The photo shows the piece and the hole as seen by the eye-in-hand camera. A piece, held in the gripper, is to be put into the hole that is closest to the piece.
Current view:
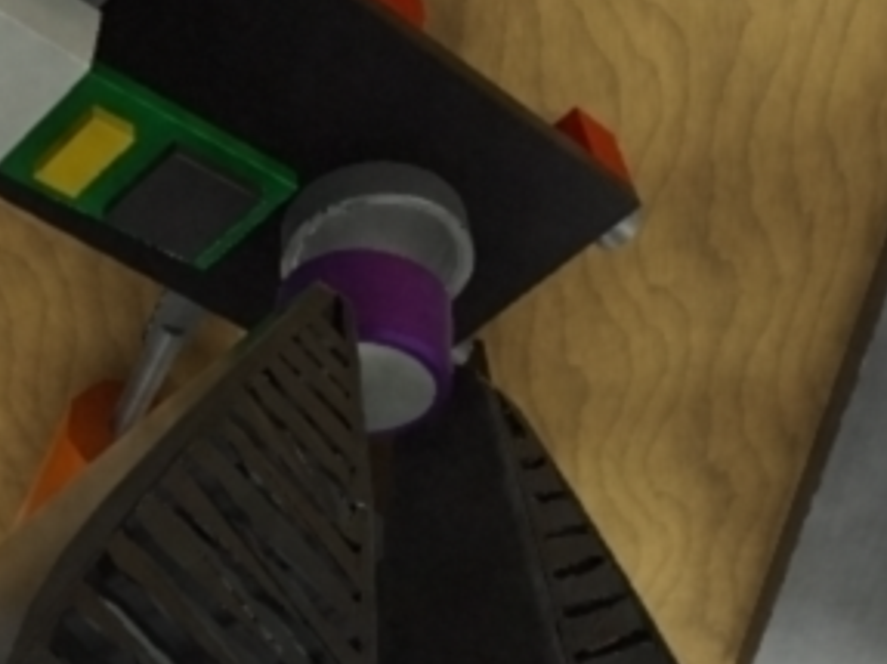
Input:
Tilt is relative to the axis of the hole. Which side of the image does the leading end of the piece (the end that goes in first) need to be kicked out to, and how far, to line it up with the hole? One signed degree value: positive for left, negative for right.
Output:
8°
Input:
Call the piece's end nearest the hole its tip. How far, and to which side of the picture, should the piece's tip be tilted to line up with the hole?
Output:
8° to the left
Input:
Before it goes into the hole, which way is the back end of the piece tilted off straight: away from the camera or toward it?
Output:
The back end is tilted 4° away from the camera.
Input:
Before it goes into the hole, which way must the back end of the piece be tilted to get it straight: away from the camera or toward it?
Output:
The back end must be tilted 4° toward the camera.
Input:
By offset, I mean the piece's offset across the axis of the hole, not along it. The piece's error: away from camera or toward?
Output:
Toward the camera.
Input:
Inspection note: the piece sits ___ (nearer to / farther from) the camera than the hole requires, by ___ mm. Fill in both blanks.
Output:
Nearer to, 11.4 mm
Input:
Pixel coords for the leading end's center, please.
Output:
[364, 301]
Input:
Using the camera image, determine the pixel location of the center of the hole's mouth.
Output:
[378, 266]
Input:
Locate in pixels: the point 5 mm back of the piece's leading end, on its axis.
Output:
[361, 343]
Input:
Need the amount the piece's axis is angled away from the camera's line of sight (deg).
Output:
53°
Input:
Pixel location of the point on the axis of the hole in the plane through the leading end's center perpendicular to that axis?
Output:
[391, 370]
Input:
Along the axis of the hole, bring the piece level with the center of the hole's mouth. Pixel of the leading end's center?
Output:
[353, 199]
